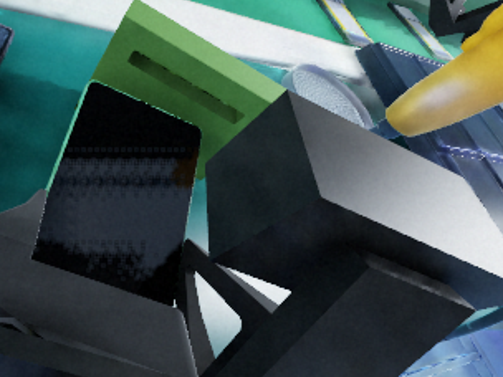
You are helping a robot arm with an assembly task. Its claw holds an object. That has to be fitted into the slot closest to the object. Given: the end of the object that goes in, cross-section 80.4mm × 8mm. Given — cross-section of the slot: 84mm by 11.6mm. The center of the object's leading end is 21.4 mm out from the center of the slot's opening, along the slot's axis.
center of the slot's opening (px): (186, 88)
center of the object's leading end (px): (146, 105)
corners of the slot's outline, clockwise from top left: (134, 49), (246, 115), (234, 124), (126, 61)
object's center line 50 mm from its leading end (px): (126, 178)
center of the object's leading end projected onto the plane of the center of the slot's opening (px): (154, 84)
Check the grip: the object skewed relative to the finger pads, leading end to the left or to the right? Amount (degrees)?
0°
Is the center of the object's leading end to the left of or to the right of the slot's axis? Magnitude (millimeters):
left, 20.4 mm
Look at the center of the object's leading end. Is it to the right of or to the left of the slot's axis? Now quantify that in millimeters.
left, 20.4 mm
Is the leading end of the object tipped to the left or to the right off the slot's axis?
left
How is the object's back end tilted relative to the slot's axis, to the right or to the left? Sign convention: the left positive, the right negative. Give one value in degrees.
-4
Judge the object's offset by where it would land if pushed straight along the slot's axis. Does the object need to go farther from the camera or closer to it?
Closer to the camera, by 4.9 mm.
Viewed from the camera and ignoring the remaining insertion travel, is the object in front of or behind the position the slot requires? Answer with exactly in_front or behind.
behind
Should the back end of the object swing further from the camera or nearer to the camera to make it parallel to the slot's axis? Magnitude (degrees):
nearer, 14°
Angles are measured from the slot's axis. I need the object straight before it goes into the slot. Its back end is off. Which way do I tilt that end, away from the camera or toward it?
Toward the camera.
